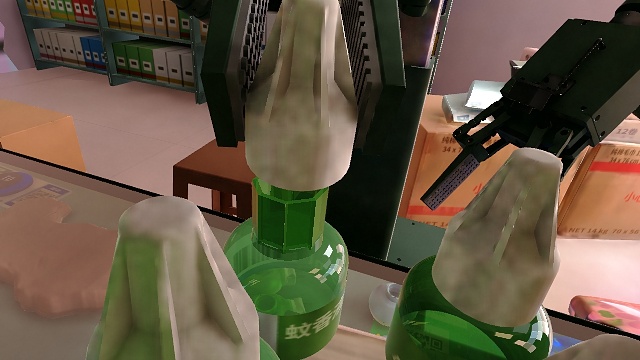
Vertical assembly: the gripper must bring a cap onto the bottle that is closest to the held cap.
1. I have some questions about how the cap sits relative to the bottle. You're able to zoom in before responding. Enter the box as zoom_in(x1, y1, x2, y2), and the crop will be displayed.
zoom_in(130, 0, 480, 350)
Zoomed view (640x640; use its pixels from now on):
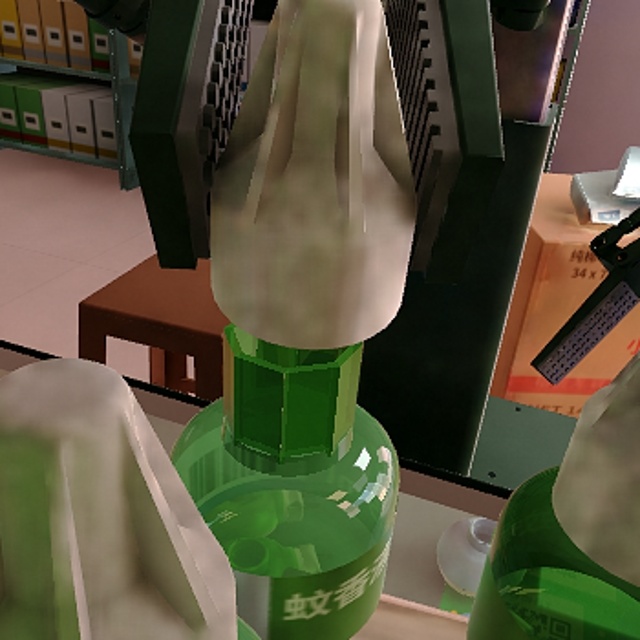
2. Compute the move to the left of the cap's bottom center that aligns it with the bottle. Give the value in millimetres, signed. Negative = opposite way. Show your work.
Bottom at x=308, y=284, bottle at x=293, y=335
Gap along the axis ≈ 10.3 mm
Pushed straight on, it lands at x=303, y=346
Its miss has a component of 11.4 px to the right
Scale that way ≈ 6.56 px/mm
Offset = 11.4 / 6.56 = 1.7 mm
Answer: 1.7
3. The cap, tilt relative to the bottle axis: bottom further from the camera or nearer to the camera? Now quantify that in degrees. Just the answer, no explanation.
14° further
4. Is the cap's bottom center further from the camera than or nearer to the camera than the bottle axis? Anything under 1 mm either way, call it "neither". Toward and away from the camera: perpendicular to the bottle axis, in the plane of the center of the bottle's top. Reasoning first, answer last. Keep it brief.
Bottom at x=308, y=284, bottle at x=293, y=335
Gap along the axis ≈ 10.3 mm
Pushed straight on, it lands at x=303, y=346
Its miss has a component of 10.0 px nearer to the camera
Scale that way ≈ 3.32 px/mm
Offset = 10.0 / 3.32 = 3.0 mm
Answer: nearer
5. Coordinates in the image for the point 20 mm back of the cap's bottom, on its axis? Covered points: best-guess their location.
x=318, y=157
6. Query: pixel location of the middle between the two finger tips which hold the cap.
x=316, y=200
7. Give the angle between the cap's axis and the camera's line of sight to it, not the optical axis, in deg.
51
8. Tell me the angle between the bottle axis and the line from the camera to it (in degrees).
60
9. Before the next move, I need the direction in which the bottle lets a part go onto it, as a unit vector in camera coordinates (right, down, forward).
[-0.09, 0.87, 0.49]
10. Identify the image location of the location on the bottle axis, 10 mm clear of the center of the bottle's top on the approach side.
x=296, y=276
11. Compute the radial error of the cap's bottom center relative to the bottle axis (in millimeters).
3.5
